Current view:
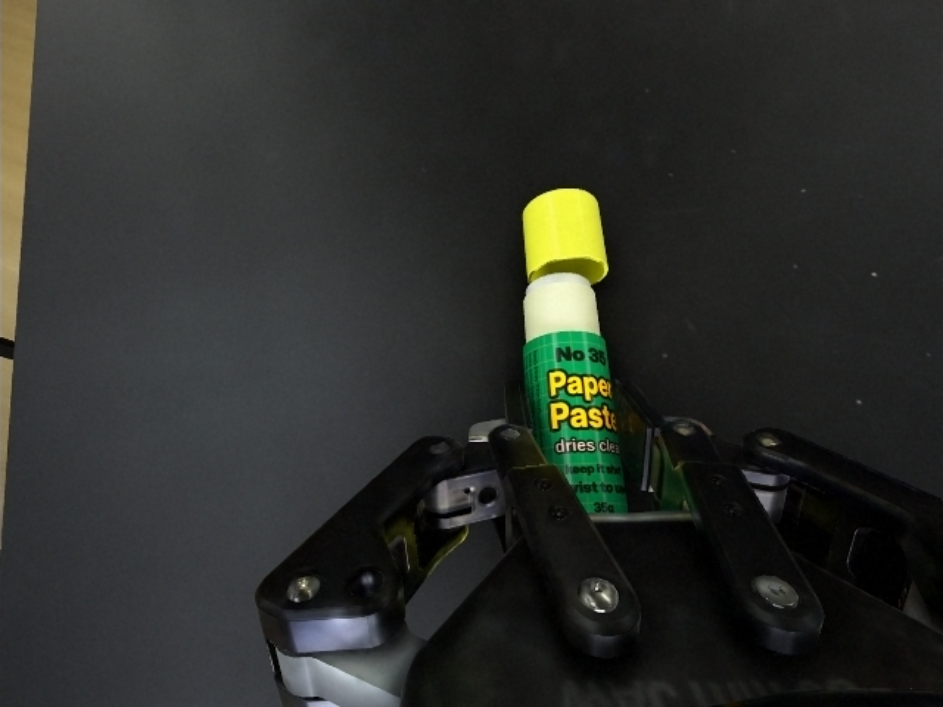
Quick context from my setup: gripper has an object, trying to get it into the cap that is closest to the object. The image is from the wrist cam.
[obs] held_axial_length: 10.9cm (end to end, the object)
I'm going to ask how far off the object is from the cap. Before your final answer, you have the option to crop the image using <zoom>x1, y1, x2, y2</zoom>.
<zoom>340, 250, 770, 680</zoom>
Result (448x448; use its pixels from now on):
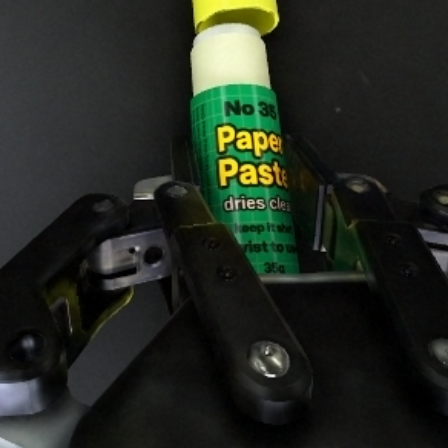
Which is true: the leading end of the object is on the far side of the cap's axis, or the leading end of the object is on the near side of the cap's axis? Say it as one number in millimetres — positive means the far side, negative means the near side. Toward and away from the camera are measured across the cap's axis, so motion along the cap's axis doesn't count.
1.7
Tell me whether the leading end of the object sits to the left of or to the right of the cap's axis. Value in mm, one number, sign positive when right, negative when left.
-4.1
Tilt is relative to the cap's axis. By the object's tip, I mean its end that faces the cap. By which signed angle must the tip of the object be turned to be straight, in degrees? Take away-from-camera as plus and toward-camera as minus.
-4°
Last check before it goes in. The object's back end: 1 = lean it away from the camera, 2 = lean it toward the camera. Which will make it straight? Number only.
1
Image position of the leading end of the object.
(226, 39)
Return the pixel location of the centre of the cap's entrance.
(236, 26)
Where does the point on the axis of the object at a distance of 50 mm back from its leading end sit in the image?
(239, 171)
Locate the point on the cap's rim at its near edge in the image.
(234, 8)
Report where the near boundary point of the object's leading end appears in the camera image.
(224, 22)
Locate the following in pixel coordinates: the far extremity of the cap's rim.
(237, 42)
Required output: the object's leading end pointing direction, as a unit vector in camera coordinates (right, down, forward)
[-0.02, -0.93, 0.37]
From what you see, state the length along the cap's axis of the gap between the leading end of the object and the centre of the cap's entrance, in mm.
3.9 mm
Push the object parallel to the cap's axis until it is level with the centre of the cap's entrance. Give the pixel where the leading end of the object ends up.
(225, 30)
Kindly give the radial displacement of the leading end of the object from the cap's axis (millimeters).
4.5 mm
